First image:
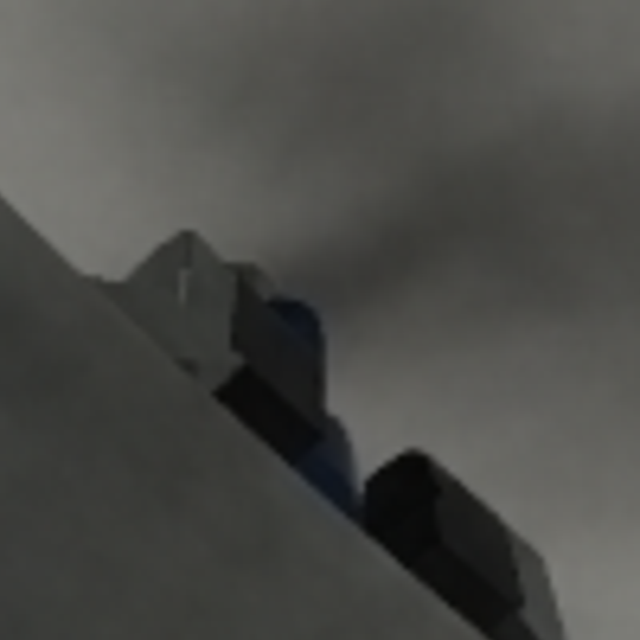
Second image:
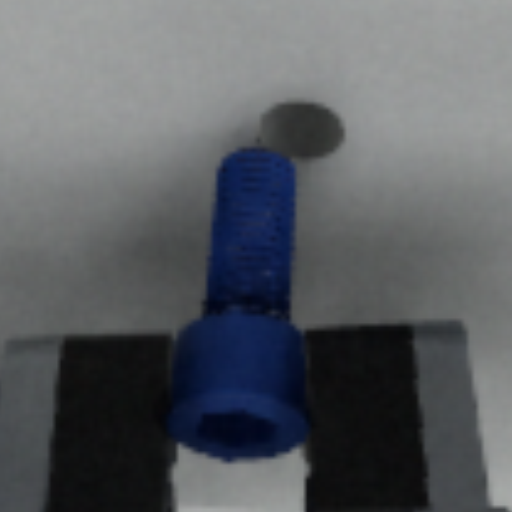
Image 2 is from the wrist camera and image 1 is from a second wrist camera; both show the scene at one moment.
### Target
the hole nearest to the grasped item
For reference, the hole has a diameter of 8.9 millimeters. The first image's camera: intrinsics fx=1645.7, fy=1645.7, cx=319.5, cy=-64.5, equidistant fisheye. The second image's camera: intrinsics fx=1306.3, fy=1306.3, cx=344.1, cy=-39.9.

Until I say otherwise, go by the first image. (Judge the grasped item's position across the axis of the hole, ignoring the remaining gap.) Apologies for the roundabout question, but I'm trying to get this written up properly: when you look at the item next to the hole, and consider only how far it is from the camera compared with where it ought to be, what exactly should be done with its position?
Move it closer to the camera
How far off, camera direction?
1.0 mm too far from the camera.
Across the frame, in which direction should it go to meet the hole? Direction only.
left
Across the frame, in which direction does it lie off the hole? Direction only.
right
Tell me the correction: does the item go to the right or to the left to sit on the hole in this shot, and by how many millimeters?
To the left, 4.8 millimeters
